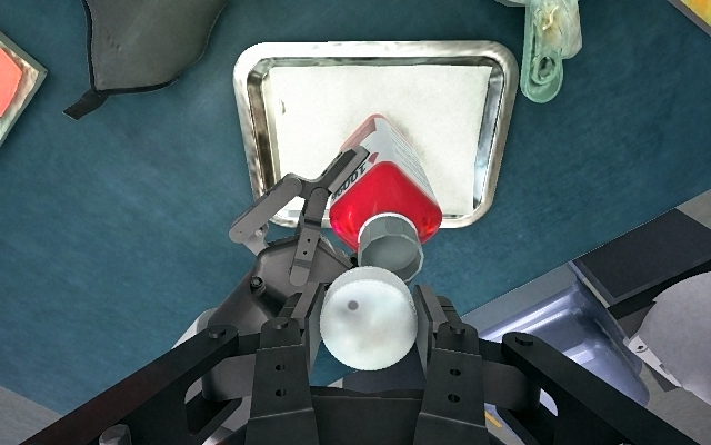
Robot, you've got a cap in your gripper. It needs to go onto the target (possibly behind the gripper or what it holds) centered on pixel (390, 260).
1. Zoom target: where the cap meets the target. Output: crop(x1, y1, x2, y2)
crop(300, 210, 480, 390)
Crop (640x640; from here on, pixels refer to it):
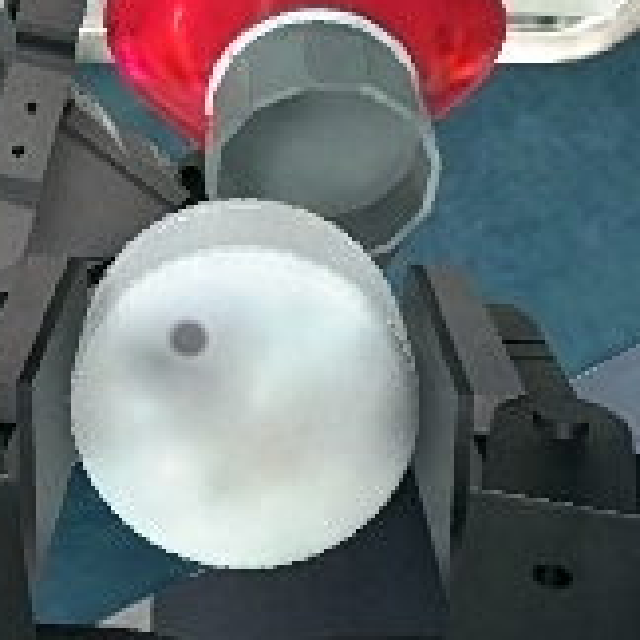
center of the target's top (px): [322, 179]
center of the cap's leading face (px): [243, 348]
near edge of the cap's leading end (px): [230, 195]
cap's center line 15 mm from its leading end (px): [244, 404]
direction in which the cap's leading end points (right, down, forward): [0.03, -0.19, 0.98]
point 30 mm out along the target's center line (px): [338, 320]
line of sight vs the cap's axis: 25 degrees
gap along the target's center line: 32.4 mm
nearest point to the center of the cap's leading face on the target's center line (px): [340, 334]
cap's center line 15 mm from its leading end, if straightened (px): [244, 440]
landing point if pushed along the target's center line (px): [240, 192]
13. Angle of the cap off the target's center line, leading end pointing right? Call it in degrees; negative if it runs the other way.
-1
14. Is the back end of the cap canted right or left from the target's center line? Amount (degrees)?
right, 1 degree
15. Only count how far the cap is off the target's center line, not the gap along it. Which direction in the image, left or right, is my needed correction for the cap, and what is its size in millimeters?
Right, 12.5 mm
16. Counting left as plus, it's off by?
12.5 mm
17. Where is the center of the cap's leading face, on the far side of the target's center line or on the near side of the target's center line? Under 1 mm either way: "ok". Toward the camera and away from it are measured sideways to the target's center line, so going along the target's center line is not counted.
far side
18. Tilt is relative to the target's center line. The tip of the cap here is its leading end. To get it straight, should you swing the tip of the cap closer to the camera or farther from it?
closer
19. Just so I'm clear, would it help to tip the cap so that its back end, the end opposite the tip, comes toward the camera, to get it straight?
No
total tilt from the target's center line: 20 degrees
